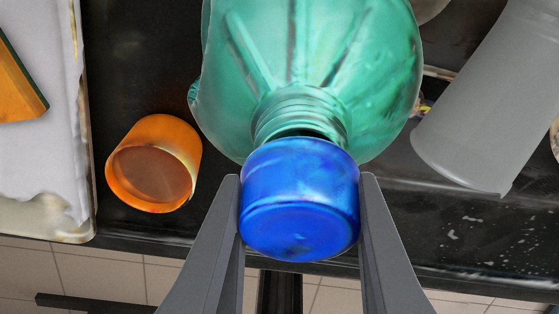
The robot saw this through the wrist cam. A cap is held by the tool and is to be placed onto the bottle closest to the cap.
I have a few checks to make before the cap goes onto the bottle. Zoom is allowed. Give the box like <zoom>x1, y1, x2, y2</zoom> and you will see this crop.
<zoom>190, 100, 400, 310</zoom>
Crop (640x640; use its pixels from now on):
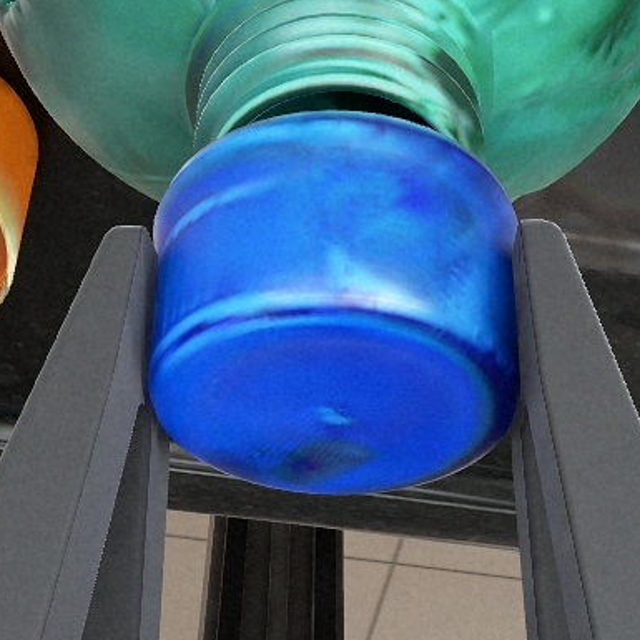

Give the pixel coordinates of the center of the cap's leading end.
[335, 232]

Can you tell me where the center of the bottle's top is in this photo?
[338, 195]

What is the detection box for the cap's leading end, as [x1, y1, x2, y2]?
[156, 107, 516, 333]

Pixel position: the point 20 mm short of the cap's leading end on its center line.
[332, 412]

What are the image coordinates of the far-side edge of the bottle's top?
[338, 296]

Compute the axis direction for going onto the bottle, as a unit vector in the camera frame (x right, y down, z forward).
[0.04, -0.59, 0.81]

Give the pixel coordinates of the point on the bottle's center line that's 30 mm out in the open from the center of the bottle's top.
[339, 417]

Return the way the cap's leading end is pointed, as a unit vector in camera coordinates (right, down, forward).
[0.04, -0.75, 0.66]

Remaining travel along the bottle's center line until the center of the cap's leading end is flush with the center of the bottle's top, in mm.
6.0 mm

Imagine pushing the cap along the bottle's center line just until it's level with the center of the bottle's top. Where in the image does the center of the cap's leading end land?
[335, 195]

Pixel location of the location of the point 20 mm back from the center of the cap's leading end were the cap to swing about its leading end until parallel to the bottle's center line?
[335, 381]

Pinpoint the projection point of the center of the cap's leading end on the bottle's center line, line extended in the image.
[338, 232]

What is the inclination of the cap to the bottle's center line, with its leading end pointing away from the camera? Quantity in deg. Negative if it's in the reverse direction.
-12

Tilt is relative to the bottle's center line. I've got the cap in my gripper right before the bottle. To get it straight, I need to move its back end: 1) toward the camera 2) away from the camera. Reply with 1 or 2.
1

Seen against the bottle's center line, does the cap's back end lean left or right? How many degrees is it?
left, 1°

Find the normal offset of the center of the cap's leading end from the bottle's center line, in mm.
0.4 mm
